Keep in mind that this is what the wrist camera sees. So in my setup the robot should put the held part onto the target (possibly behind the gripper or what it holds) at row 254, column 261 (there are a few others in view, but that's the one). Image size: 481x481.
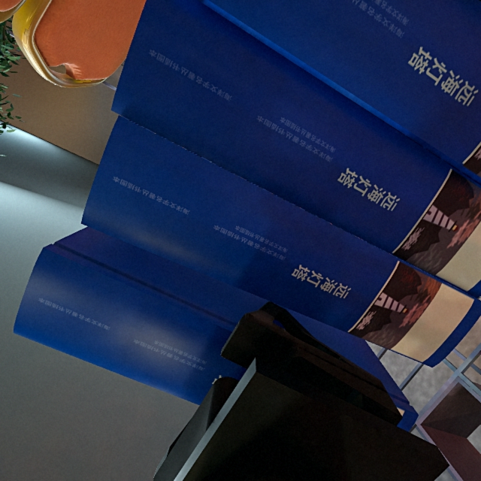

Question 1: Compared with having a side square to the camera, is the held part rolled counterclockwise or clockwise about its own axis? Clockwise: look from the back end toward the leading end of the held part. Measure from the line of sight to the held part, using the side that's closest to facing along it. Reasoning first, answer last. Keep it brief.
Across its leading end, its midline runs from (115, 213) to (359, 331)
Square to the camera, that would run from (134, 208) to (371, 352)
So it's rolled about 15° clockwise
=> clockwise
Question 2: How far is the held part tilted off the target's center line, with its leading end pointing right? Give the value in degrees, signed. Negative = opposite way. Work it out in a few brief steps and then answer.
Leading end at (247, 277)
30 mm back along its center line: (229, 307)
If it were straight, that would be at (230, 308)
The difference has a component of 1.0 px left
At about 1.26 px/mm, that's 1.0 / 1.26 = 0.8 mm
Its back end leans asin(0.8 / 30) = 2° that way, so its leading end points right
=> +2
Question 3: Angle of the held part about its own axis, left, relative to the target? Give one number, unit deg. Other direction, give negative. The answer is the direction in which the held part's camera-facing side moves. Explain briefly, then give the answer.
Across its leading end, its midline runs from (115, 213) to (359, 331)
Matched to the target, that would run from (111, 215) to (354, 325)
So it's rolled about 4° left
=> +4
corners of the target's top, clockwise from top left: (79, 224), (153, 182), (331, 265), (433, 368)
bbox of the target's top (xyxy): [79, 182, 433, 368]
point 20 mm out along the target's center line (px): (250, 275)
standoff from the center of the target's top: 18.4 mm
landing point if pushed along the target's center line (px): (258, 257)
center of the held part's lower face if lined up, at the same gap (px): (251, 273)
